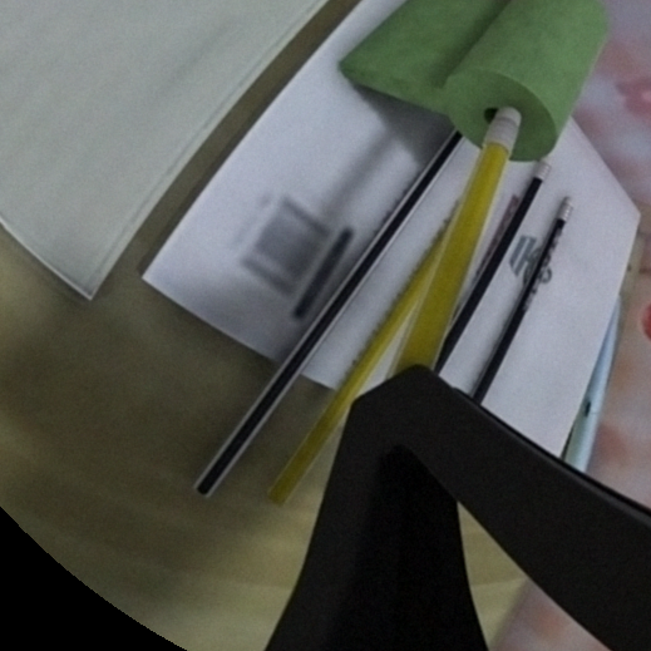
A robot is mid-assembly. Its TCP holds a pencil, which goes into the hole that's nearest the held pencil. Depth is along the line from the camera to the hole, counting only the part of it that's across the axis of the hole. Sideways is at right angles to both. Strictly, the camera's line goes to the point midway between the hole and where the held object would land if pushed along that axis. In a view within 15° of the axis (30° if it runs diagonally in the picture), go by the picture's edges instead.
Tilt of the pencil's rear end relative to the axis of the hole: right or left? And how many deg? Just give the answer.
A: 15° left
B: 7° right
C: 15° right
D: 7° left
B
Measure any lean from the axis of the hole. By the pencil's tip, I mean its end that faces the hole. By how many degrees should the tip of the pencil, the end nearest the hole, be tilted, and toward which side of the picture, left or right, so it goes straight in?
7° to the right
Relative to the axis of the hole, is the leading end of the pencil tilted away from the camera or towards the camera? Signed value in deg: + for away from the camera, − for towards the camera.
11
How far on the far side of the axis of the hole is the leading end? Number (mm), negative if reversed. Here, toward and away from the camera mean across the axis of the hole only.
-5.8
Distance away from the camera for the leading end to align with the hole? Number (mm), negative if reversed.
5.8
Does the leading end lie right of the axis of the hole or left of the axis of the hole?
Right
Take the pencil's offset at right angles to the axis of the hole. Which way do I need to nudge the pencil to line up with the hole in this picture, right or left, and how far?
Left, 2.1 mm
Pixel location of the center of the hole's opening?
[497, 119]
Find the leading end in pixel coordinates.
[509, 115]
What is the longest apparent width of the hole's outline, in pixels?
31 px
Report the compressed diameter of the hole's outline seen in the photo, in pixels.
19 px
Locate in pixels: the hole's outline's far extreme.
[492, 127]
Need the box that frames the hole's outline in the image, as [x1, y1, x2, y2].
[483, 107, 511, 130]
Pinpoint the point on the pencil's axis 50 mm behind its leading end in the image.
[449, 272]
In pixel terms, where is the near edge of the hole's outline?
[502, 110]
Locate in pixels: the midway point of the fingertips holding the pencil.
[407, 396]
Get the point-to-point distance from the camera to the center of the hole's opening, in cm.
13.1 cm
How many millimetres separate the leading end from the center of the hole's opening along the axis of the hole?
1.2 mm
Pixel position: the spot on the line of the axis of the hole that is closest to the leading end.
[495, 121]
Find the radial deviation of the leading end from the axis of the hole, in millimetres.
6.2 mm
